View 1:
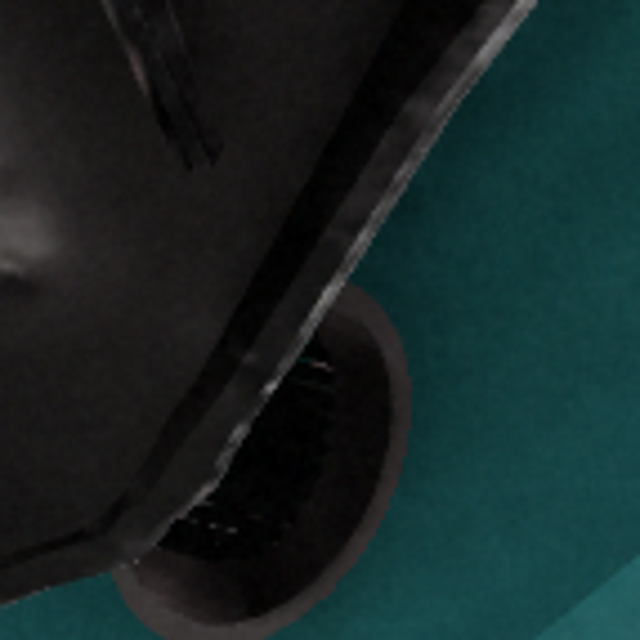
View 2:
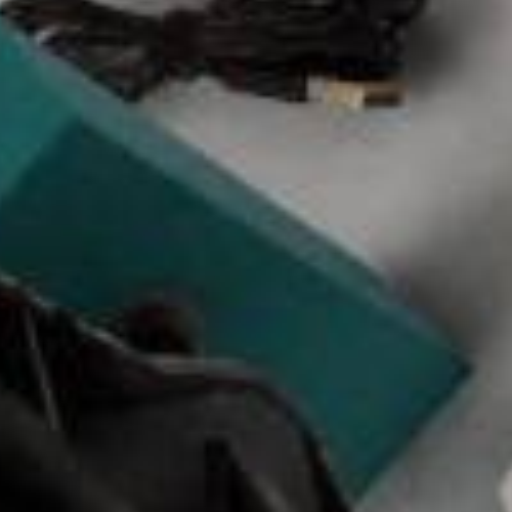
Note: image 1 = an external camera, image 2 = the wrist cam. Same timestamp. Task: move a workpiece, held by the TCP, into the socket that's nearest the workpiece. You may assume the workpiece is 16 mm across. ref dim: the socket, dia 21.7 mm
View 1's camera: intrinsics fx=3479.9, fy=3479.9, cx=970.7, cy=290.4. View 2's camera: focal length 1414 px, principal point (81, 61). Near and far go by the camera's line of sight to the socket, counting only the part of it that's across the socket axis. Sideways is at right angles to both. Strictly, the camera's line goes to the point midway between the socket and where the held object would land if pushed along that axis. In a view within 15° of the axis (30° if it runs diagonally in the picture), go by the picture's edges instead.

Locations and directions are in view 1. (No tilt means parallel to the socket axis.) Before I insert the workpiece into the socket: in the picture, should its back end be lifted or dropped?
Lifted
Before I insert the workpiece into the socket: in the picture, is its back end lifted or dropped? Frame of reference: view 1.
Dropped
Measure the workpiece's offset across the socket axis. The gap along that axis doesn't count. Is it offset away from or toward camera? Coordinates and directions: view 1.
Toward
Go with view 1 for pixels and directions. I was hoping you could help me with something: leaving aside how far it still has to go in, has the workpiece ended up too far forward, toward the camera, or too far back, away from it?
forward
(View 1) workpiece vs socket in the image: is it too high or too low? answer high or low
high
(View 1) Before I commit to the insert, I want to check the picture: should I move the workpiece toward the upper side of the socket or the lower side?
Move it toward the lower side in the picture.
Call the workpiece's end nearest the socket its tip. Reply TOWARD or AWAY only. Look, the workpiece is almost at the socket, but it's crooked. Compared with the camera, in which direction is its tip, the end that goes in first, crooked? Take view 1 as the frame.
TOWARD
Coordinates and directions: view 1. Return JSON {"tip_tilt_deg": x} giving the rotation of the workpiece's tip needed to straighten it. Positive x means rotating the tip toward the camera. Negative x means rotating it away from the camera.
{"tip_tilt_deg": -7}
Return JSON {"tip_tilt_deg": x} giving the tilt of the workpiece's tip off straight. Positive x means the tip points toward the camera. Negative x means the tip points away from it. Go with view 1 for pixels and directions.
{"tip_tilt_deg": 7}
